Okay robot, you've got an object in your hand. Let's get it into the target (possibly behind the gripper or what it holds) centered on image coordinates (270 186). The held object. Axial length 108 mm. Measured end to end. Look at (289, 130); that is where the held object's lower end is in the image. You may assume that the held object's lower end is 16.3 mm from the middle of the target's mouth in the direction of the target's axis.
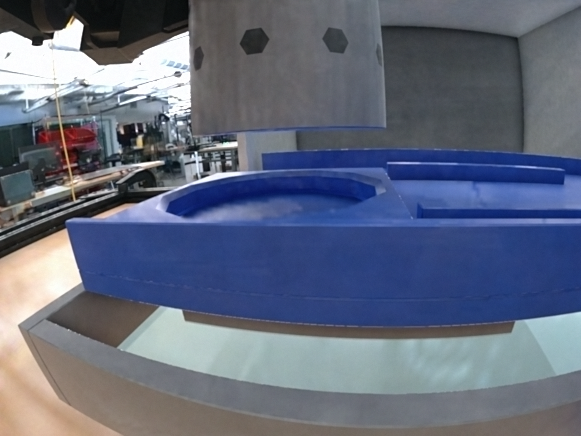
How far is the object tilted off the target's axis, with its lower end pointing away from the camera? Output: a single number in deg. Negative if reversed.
0

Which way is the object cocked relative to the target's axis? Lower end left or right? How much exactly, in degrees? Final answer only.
Left, 1°

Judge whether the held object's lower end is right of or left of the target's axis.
Right

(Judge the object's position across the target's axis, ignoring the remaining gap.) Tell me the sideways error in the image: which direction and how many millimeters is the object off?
Right, 6.9 mm
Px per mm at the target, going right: 3.4
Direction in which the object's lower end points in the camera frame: [0.04, 0.96, 0.28]
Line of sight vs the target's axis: 80°
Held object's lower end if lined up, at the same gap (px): (266, 131)
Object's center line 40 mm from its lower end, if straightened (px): (280, 8)
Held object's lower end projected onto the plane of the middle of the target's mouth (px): (292, 182)
